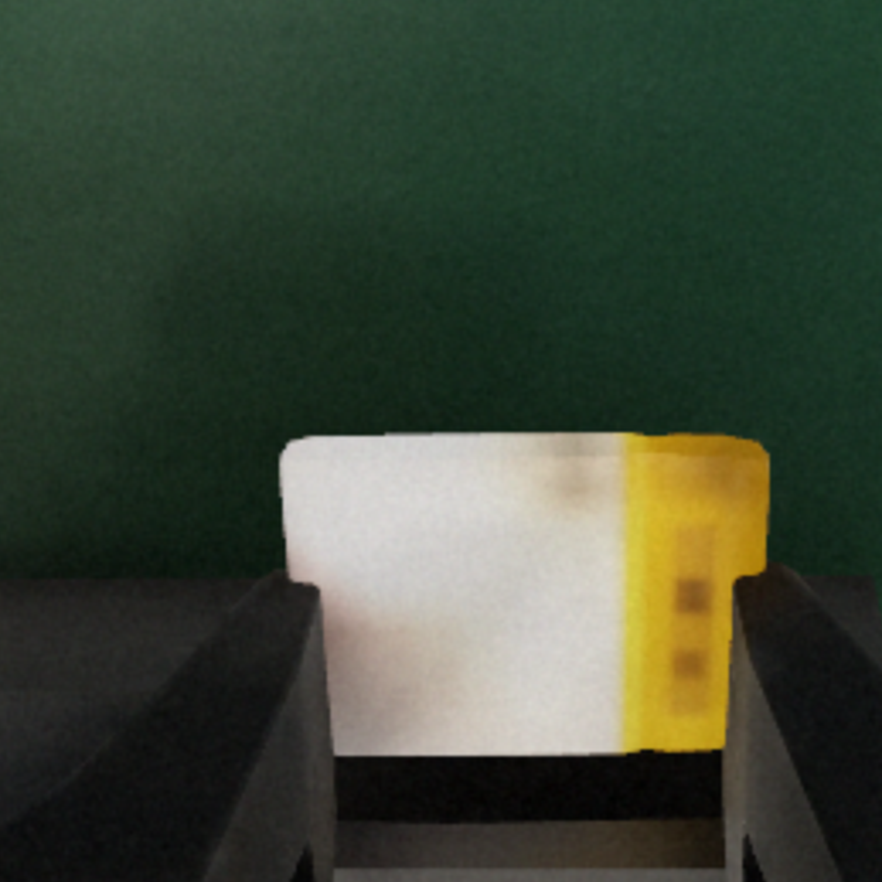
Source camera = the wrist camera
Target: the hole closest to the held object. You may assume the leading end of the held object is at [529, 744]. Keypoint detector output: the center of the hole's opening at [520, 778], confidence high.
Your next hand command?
Tilt the held object's back end 8° towards the camera, pivoting on its leading end. Then slide it straight in.
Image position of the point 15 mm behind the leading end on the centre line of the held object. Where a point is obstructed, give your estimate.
[526, 545]
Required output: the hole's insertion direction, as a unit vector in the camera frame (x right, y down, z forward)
[-0.02, 0.64, 0.76]
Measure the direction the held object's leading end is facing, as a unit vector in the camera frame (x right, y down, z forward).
[0.01, 0.75, 0.67]
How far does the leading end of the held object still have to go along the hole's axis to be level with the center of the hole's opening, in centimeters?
0.3 cm
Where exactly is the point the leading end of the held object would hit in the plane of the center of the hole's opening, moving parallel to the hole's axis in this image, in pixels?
[529, 774]
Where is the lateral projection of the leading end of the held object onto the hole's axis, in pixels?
[521, 748]
